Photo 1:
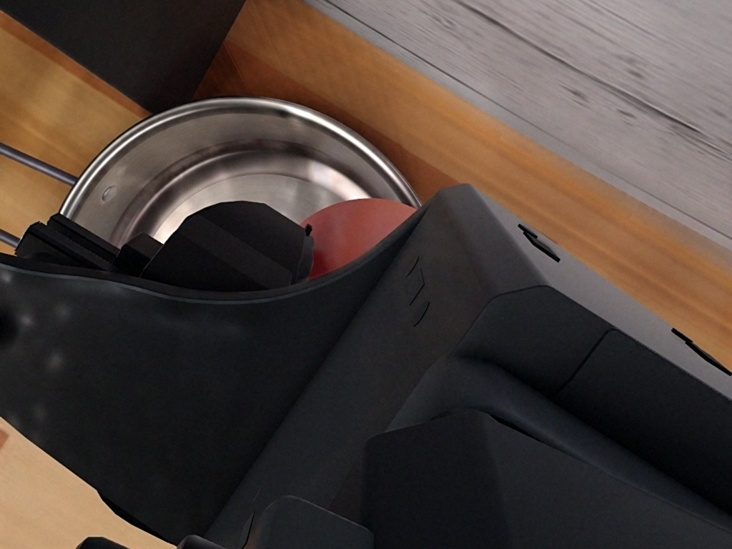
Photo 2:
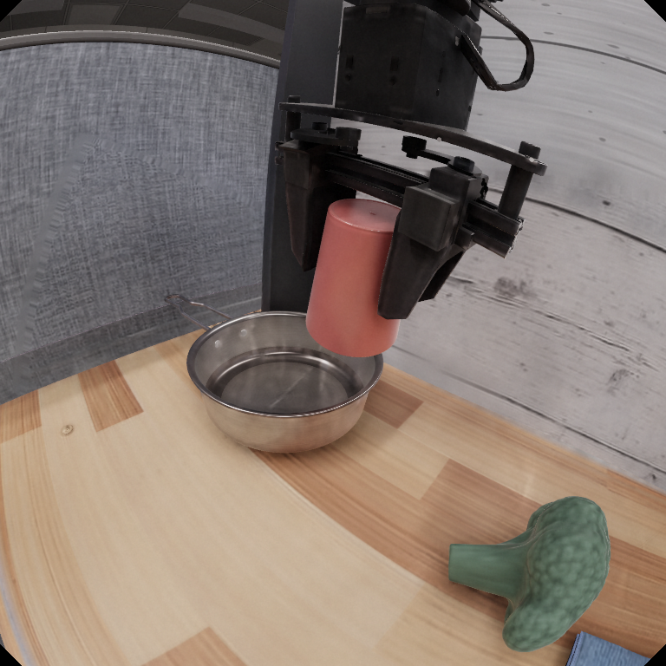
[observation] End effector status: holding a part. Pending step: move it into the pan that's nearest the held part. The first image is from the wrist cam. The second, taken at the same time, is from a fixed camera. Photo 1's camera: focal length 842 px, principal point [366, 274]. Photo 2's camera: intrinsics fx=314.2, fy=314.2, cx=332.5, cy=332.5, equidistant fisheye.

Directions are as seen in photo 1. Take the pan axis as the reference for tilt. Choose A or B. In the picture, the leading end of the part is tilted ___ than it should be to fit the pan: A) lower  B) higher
B
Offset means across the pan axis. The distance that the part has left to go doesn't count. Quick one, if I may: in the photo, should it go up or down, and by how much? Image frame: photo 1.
Down, 1 mm
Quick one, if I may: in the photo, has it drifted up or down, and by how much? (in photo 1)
Up, 1 mm
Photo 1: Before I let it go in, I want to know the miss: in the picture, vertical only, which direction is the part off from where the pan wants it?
Up
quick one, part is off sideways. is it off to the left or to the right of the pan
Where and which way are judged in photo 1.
to the right
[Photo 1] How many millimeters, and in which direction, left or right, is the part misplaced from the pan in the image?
31 mm, right
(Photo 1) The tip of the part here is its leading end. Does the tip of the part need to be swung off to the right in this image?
Yes.
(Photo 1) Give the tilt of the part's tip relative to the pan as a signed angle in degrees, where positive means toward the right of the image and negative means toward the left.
-4°
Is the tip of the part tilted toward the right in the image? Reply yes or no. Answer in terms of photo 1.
no
